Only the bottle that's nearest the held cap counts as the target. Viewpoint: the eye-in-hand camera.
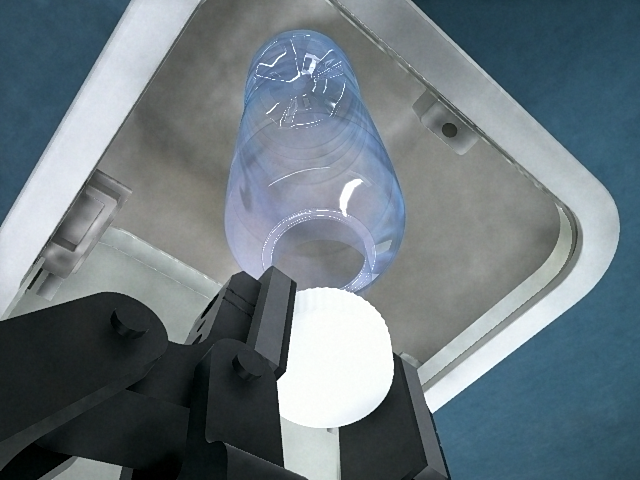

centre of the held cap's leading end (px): (323, 346)

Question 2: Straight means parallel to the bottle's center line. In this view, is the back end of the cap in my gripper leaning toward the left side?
Yes

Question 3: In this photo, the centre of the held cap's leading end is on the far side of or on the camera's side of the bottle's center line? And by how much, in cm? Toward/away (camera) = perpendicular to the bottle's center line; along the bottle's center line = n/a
0.83 cm to the far side

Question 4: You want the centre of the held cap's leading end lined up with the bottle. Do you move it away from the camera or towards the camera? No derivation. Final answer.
towards
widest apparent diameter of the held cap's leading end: 133 px
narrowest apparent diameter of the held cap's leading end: 113 px
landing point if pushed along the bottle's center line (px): (317, 284)
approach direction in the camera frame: [-0.06, -0.54, 0.84]
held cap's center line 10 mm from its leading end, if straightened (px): (326, 378)
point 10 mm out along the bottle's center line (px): (321, 282)
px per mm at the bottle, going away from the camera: 3.1
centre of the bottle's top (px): (319, 259)

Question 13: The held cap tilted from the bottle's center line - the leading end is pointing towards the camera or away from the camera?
away

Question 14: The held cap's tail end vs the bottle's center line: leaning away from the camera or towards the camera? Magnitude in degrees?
11° towards
